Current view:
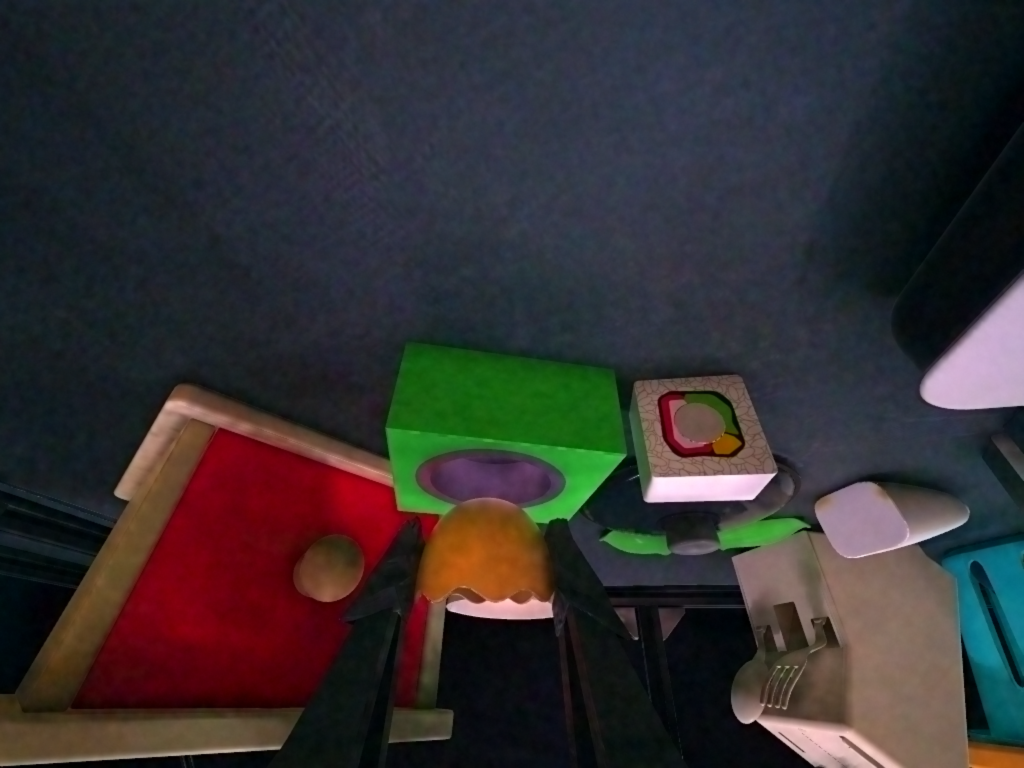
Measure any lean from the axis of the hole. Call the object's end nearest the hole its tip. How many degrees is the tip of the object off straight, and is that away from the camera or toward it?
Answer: 7°, toward the camera

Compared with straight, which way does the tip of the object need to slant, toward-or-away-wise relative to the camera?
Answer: Away from the camera

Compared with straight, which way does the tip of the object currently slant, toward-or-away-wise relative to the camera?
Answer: Toward the camera

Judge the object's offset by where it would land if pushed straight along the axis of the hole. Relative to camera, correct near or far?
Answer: Far
